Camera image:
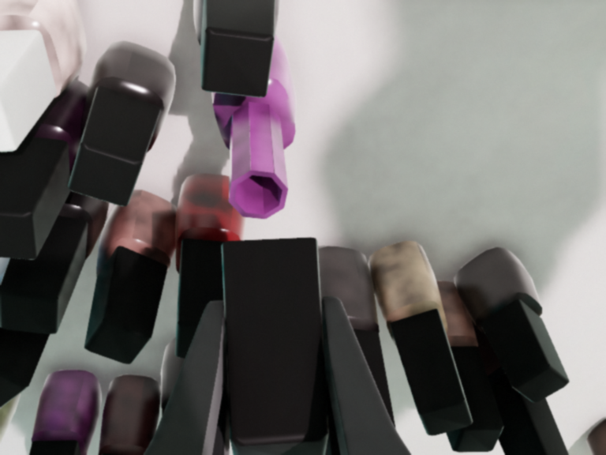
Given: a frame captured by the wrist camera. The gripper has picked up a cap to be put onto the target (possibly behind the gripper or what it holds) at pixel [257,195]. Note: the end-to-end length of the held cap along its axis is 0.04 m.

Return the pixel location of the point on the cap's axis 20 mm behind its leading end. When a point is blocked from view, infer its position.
(274, 351)
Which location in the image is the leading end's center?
(270, 266)
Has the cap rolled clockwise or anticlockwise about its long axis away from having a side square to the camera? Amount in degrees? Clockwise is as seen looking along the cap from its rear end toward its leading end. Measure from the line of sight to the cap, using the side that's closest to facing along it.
0.7° clockwise
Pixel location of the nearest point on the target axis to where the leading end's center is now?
(260, 267)
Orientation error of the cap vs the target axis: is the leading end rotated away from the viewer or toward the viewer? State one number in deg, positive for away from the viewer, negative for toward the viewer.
-15.6
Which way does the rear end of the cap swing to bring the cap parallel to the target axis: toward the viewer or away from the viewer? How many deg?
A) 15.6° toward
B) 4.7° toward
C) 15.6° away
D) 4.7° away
A
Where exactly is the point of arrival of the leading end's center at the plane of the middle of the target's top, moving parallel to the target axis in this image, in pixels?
(266, 193)
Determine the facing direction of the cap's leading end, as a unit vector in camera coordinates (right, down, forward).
[-0.08, -0.80, 0.60]
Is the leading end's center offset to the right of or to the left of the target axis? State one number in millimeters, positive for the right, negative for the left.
2
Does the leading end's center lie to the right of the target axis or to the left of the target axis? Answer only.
Right
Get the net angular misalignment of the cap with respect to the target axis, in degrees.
15.6
